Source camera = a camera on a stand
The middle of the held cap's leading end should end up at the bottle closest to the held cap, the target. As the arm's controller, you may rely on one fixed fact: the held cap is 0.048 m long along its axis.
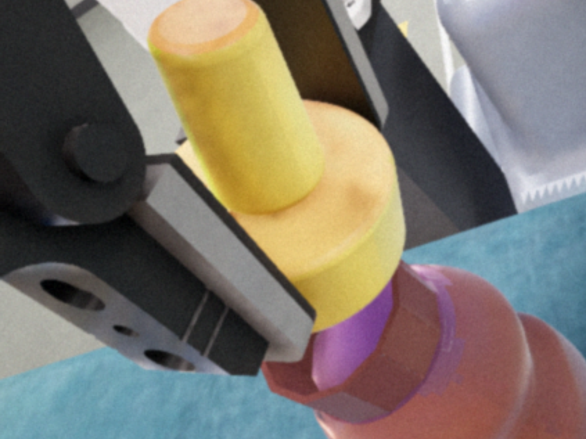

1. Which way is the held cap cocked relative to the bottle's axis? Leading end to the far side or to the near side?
far side
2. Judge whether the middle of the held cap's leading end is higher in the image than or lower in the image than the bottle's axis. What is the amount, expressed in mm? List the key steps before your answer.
Leading end at (300, 244), bottle at (324, 312)
Gap along the axis ≈ 10.2 mm
Pushed straight on, it lands at (333, 267)
Its miss has a component of 42.7 px toward the top of the picture
Scale that way ≈ 5.08 px/mm
Offset = 42.7 / 5.08 = 8.4 mm
Answer: 8.4 mm higher
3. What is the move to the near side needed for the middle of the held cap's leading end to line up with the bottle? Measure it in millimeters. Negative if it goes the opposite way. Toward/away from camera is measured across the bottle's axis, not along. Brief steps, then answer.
Leading end at (300, 244), bottle at (324, 312)
Gap along the axis ≈ 10.2 mm
Pushed straight on, it lands at (333, 267)
Its miss has a component of 17.7 px to the far side
Scale that way ≈ 3.31 px/mm
Offset = 17.7 / 3.31 = 5.3 mm
Answer: 5.3
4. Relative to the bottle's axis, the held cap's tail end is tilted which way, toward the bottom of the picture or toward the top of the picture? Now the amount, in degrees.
18° up
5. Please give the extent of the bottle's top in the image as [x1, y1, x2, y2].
[256, 235, 399, 401]
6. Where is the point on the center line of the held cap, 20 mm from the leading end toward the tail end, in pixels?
(269, 173)
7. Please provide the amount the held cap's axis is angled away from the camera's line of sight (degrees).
39
